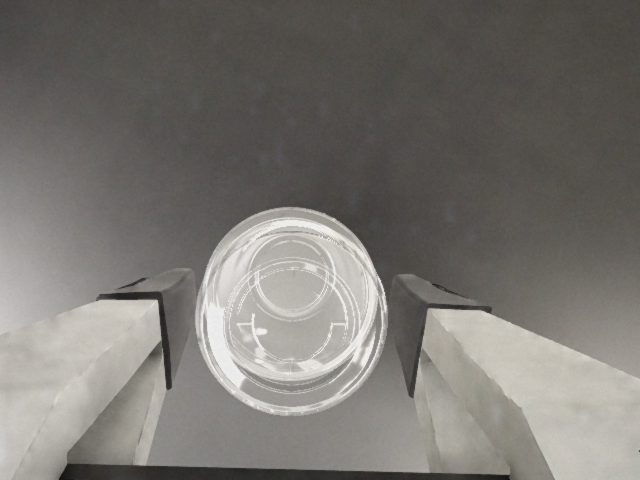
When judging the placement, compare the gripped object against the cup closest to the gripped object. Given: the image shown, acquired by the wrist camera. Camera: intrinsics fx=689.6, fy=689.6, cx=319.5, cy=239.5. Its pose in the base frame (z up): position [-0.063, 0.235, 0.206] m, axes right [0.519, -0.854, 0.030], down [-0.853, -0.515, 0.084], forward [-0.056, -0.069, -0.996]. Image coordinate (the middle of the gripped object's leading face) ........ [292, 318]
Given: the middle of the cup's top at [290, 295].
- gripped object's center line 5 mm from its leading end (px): [291, 322]
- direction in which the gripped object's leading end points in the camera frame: [-0.03, -0.07, 1.00]
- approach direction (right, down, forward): [-0.03, -0.08, 1.00]
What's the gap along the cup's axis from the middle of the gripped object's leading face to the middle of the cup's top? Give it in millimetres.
Can't tell exactly when looking along the axis: about 0 to 10 mm. A look from the side would settle it.
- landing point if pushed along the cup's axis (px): [292, 316]
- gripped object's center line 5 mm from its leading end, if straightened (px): [291, 322]
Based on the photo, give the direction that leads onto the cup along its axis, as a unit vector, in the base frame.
[0.00, 0.00, -1.00]
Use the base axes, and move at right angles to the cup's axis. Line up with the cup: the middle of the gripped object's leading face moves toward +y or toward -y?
+y
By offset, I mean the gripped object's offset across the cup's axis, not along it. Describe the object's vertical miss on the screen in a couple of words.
Too far down
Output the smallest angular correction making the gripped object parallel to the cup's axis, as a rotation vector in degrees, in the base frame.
[0, -1, 0]
